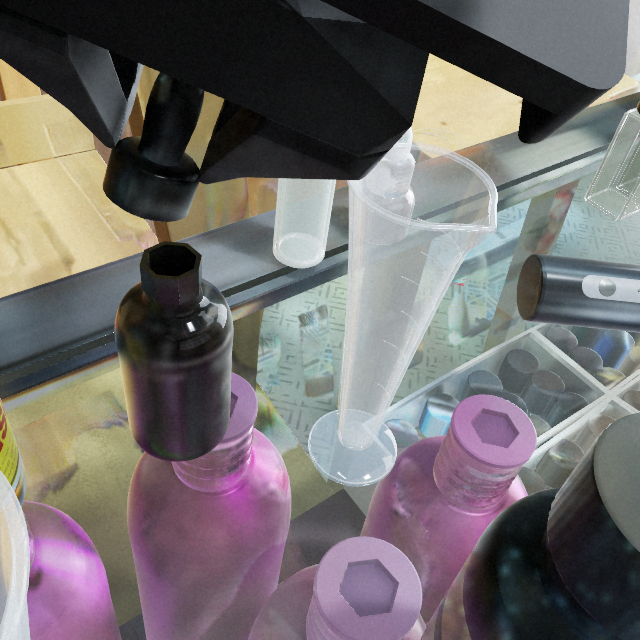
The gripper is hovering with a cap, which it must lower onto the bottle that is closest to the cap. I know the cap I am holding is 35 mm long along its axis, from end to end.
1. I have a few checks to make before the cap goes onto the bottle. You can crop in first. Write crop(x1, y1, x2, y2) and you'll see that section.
crop(10, 20, 300, 310)
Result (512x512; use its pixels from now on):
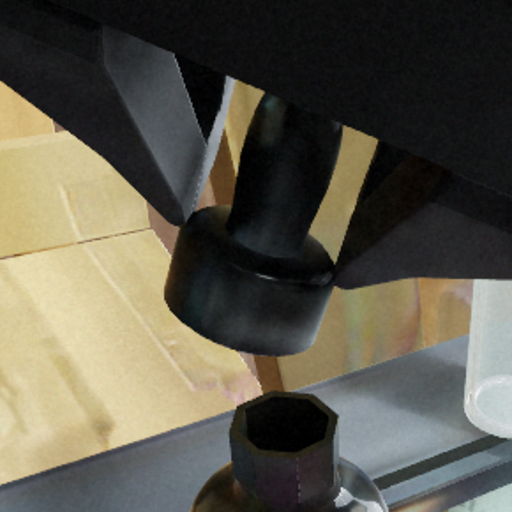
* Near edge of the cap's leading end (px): (244, 358)
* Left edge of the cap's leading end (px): (161, 298)
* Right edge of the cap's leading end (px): (314, 337)
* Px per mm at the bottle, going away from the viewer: 4.1
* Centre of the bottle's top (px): (284, 423)
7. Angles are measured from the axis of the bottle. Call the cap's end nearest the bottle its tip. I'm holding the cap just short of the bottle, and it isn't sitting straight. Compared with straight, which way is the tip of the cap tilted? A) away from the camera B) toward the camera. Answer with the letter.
B
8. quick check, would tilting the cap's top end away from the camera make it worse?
yes
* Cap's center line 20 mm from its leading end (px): (278, 192)
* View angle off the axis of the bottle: 50°
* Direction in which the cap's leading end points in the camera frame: [-0.40, 0.75, 0.53]
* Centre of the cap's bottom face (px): (240, 318)
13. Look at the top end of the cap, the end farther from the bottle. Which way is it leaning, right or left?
Right
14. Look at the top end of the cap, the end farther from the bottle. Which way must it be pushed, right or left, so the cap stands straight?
Left
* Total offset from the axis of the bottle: 5 mm
